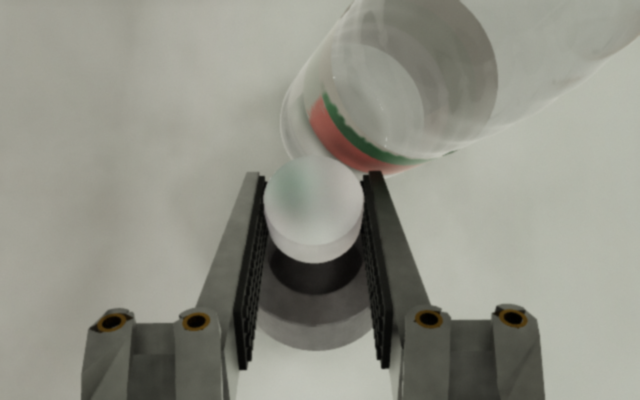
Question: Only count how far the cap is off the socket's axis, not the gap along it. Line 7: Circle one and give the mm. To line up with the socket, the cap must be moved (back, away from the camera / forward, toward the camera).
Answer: Forward, toward the camera, 1.9 mm
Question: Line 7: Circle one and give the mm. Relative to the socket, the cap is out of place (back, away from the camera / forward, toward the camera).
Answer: Back, away from the camera, 1.9 mm
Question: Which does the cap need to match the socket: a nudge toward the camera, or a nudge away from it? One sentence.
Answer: It needs a nudge toward the camera.
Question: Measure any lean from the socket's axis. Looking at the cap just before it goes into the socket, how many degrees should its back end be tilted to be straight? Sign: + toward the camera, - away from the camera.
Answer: -12°
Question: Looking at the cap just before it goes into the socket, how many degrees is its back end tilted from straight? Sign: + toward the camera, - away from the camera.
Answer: +12°
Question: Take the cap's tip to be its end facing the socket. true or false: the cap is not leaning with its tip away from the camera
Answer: false
